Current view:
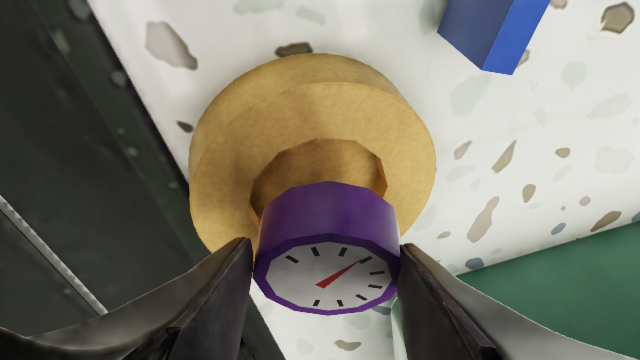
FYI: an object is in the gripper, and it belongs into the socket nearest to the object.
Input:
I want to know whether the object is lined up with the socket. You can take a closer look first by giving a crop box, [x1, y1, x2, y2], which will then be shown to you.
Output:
[180, 90, 430, 340]
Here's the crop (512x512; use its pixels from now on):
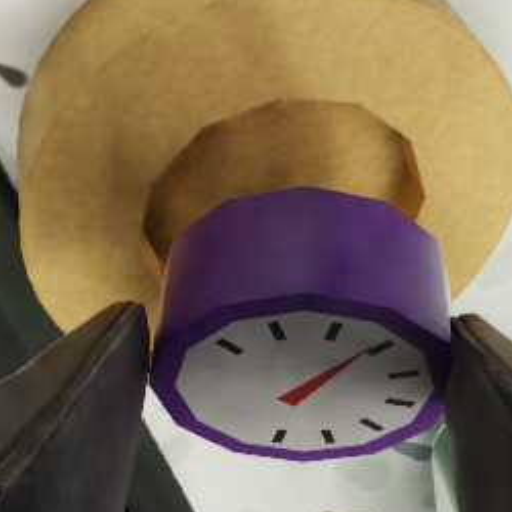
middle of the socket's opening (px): (285, 221)
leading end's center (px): (304, 283)
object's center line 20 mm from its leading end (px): (304, 387)
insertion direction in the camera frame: [-0.23, -0.60, 0.76]
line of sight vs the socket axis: 42°
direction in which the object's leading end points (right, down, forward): [0.02, -0.72, 0.69]
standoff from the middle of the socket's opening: 17 mm
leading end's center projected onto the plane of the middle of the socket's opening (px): (281, 220)

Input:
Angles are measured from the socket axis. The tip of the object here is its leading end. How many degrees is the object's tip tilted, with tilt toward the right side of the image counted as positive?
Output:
16°

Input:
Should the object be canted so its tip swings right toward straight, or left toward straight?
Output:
Left

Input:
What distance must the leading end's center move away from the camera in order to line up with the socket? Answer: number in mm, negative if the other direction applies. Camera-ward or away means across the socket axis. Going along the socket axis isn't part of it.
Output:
0

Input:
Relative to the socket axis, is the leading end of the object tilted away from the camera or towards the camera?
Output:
towards
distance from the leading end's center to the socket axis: 1 mm
